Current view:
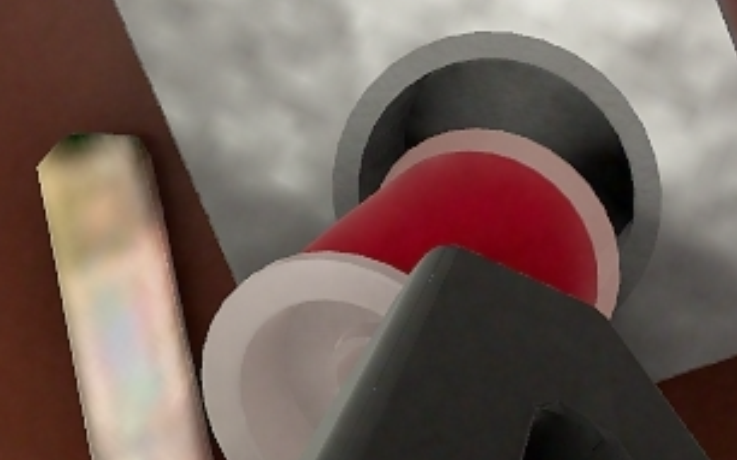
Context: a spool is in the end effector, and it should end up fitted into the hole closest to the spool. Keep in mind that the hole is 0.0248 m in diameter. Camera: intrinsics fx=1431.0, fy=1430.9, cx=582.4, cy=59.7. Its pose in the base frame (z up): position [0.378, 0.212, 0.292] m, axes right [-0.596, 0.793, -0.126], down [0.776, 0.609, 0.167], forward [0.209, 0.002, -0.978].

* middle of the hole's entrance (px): (494, 196)

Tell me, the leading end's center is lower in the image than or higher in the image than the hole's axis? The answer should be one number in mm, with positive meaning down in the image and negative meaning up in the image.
4

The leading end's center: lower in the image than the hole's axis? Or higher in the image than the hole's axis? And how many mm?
lower, 4 mm

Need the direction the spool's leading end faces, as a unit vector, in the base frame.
[-0.21, 0.08, -0.97]
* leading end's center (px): (495, 251)
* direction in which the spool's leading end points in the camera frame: [0.32, -0.28, 0.91]

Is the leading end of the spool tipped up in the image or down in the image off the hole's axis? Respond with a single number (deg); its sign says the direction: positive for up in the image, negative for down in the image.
7
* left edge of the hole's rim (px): (357, 192)

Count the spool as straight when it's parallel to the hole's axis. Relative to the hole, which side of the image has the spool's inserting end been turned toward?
Right

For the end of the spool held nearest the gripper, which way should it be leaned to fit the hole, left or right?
right
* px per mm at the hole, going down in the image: 10.9
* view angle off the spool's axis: 33 deg

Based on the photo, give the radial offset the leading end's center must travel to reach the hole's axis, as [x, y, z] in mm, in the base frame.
[-2.2, -2.9, 0.0]

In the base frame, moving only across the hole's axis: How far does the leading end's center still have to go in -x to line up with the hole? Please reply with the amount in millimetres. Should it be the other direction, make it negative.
2
